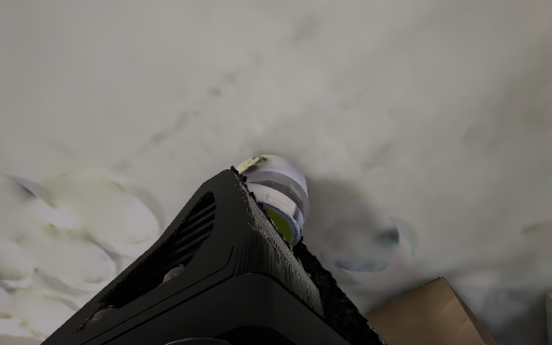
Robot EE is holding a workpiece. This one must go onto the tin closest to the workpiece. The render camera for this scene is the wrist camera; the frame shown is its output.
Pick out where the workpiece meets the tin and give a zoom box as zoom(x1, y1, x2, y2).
zoom(180, 140, 350, 310)
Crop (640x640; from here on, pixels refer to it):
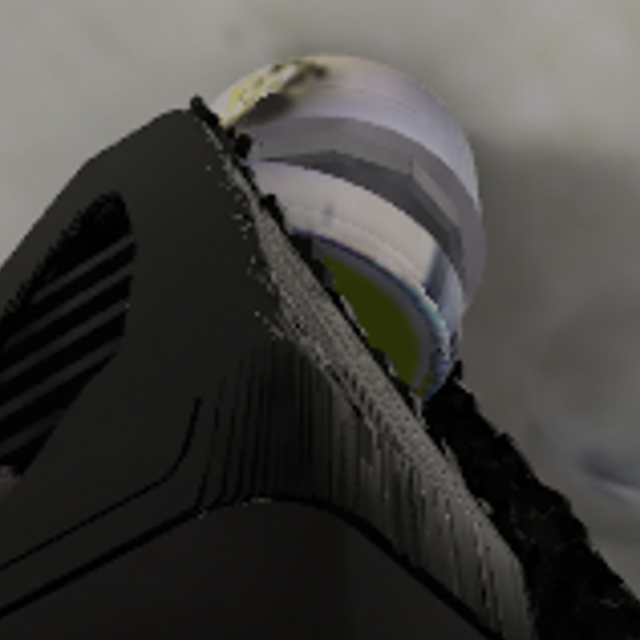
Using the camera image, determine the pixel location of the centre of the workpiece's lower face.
(275, 286)
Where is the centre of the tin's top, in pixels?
(322, 278)
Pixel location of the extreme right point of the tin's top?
(467, 292)
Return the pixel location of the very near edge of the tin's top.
(337, 151)
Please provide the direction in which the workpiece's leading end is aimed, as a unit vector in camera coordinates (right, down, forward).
[0.15, -0.67, 0.72]
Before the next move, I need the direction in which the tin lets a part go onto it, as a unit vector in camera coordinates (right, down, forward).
[0.01, -0.46, 0.89]
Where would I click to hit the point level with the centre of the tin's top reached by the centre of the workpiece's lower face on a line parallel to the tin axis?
(281, 241)
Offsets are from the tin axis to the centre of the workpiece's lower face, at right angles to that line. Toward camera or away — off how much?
5 mm toward the camera.
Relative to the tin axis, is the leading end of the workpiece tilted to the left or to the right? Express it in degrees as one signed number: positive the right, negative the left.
5.9
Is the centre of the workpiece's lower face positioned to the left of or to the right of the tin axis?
Left
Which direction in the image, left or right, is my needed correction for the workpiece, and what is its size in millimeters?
Right, 5 mm
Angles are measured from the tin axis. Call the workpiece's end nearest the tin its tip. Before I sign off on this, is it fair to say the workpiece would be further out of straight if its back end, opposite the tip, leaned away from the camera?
Yes
